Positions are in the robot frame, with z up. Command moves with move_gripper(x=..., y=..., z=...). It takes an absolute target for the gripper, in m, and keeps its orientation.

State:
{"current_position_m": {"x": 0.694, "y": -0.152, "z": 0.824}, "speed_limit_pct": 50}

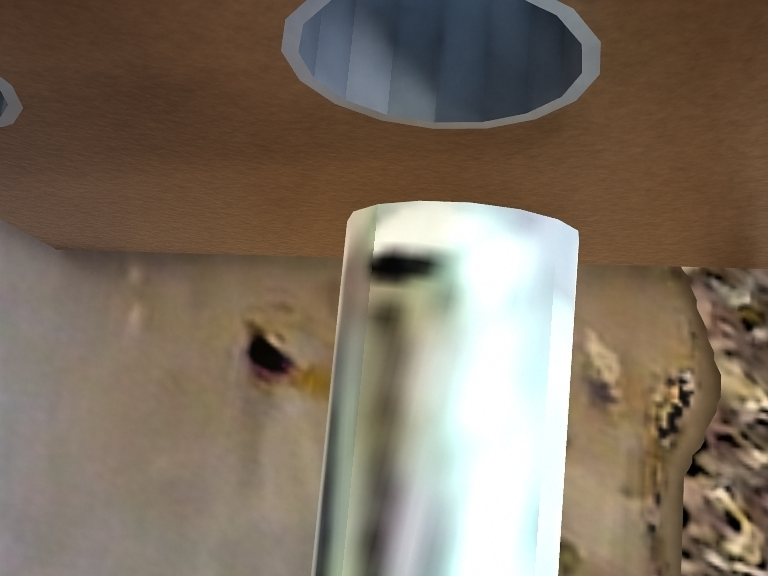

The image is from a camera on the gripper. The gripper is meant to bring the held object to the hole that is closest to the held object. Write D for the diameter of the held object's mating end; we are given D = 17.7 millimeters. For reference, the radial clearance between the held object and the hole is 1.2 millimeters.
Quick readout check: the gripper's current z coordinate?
0.824 m

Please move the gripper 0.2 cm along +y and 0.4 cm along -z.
move_gripper(x=0.694, y=-0.150, z=0.820)
